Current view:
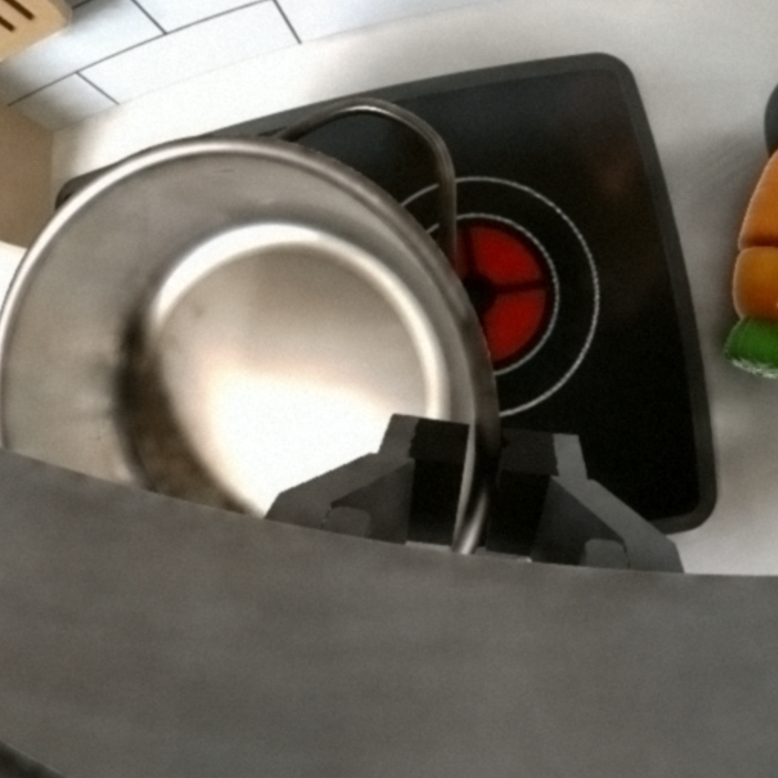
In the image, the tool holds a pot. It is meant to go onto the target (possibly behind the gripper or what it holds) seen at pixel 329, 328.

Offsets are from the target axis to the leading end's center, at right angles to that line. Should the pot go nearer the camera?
No
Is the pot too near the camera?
Yes
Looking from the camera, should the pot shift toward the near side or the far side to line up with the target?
Far side
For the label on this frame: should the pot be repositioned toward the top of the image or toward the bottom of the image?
Top
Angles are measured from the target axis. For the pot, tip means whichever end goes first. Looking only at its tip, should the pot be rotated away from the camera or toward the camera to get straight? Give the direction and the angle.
Toward the camera, 2°
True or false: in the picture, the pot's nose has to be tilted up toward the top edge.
False
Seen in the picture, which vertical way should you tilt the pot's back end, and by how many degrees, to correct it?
Up, 5°
